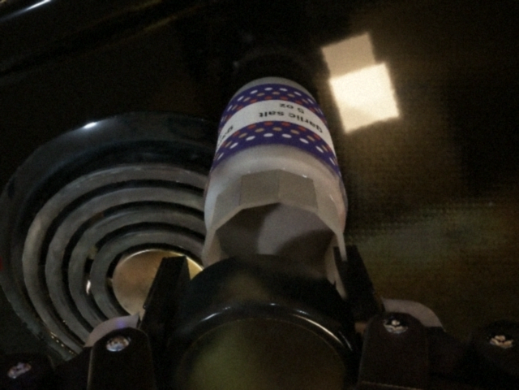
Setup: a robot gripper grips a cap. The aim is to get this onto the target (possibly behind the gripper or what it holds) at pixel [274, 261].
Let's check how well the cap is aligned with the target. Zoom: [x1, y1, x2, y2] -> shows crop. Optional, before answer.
[140, 90, 440, 390]
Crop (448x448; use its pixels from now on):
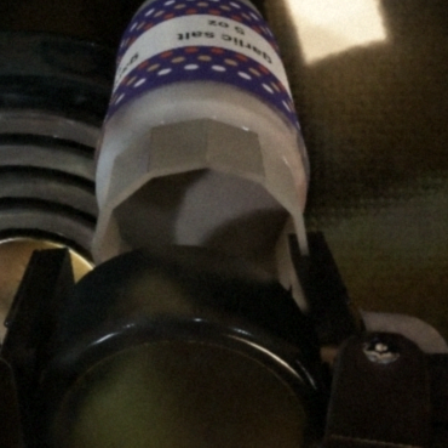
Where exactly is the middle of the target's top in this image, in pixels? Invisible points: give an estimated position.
[200, 256]
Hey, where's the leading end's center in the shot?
[179, 349]
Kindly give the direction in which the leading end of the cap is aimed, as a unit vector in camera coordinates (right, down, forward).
[-0.01, -0.41, 0.91]
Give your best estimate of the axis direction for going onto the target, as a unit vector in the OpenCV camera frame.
[0.02, -0.47, 0.88]
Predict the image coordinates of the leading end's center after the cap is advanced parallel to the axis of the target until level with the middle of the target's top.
[180, 308]
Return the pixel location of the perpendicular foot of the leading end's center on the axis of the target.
[201, 295]
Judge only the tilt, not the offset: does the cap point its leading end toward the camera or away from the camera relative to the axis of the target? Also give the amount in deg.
away, 4 degrees
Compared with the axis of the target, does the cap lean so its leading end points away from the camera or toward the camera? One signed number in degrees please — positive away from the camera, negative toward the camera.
4
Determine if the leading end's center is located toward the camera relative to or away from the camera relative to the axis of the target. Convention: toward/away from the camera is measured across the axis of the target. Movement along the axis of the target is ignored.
away
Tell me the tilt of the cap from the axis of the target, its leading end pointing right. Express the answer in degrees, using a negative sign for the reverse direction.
-1
